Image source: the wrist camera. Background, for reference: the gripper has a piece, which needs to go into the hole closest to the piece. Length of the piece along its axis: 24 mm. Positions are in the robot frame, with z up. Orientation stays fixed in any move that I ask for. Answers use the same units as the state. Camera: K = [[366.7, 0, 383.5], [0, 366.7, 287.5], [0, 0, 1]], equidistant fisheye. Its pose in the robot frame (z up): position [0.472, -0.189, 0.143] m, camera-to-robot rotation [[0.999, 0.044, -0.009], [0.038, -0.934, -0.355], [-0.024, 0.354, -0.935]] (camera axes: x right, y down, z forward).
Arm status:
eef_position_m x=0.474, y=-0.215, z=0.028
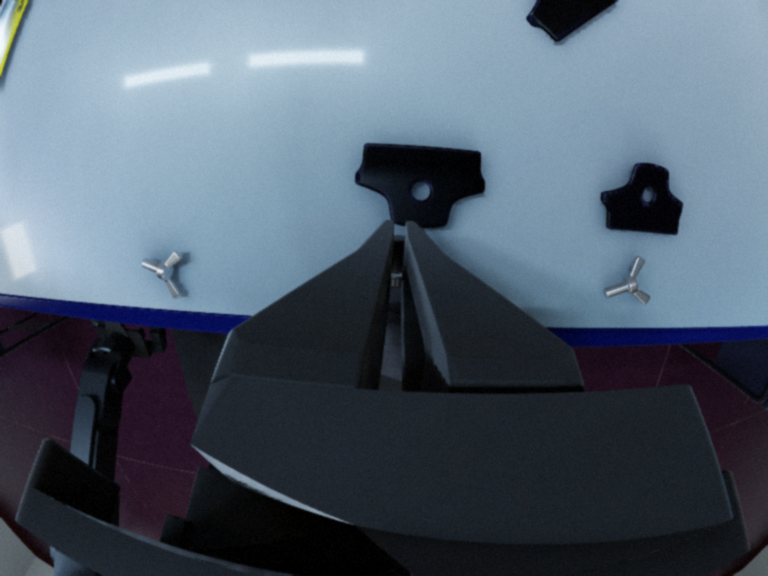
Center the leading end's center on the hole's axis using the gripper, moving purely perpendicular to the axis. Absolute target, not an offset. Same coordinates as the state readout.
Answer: x=0.480, y=-0.216, z=0.032
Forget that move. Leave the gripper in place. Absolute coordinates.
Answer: x=0.474, y=-0.215, z=0.028
